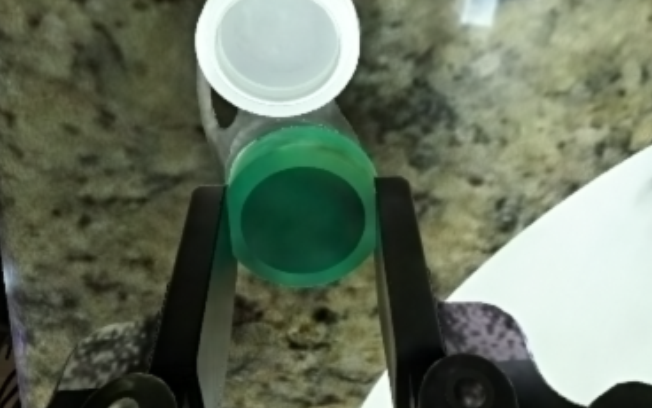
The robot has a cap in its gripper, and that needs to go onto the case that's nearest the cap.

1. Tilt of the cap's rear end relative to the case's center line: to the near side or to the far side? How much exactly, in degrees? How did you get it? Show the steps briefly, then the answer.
Leading end at [303, 193]
10 mm back along its center line: [303, 225]
If it were straight, that would be at [302, 230]
The difference has a component of 4.8 px to the near side
At about 4.17 px/mm, that's 4.8 / 4.17 = 1.2 mm
Its rear end leans asin(1.2 / 10) = 7° that way, so its leading end points to the far side
Answer: near side, 7°

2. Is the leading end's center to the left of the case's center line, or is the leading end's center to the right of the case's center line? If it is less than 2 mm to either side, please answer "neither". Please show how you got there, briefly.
Leading end at [303, 193], case at [287, 181]
Gap along the axis ≈ 5.9 mm
Pushed straight on, it lands at [304, 175]
Its miss has a component of 16.3 px right
Scale that way ≈ 4.71 px/mm
Offset = 16.3 / 4.71 = 3.5 mm
Answer: right

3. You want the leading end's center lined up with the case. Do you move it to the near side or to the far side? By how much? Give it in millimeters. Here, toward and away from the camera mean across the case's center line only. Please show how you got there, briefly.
Leading end at [303, 193], case at [287, 181]
Gap along the axis ≈ 5.9 mm
Pushed straight on, it lands at [304, 175]
Its miss has a component of 6.4 px to the near side
Scale that way ≈ 3.82 px/mm
Offset = 6.4 / 3.82 = 1.7 mm
Answer: far side, 1.7 mm
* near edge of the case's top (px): [290, 127]
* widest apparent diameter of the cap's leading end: 152 px
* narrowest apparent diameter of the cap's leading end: 132 px
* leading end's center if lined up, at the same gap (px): [286, 199]
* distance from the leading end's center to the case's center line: 3.8 mm
